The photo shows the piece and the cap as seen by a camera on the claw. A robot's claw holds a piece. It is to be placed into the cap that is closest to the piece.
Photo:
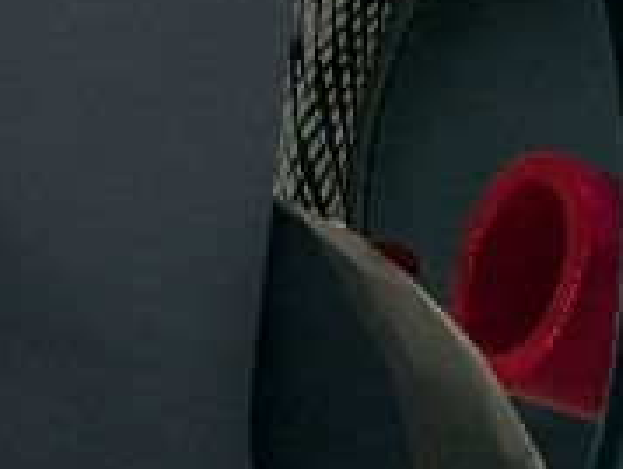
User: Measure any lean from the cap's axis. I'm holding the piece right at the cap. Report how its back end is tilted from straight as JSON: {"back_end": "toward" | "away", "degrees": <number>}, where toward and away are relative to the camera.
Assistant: {"back_end": "toward", "degrees": 18}

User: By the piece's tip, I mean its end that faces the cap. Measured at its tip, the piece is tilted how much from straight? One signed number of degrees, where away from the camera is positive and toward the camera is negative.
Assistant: +18°

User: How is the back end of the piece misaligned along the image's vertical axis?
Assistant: Tilted down

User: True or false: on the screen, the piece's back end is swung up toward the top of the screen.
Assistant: False

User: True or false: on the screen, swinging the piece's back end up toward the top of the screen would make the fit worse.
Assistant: False

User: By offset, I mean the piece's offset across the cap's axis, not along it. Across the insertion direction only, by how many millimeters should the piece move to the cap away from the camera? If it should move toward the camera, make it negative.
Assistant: -6.9 mm

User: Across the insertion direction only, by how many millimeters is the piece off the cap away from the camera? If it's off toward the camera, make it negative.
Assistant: +6.9 mm

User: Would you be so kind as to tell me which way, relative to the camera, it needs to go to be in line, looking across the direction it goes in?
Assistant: Toward the camera

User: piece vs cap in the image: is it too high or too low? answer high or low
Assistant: low
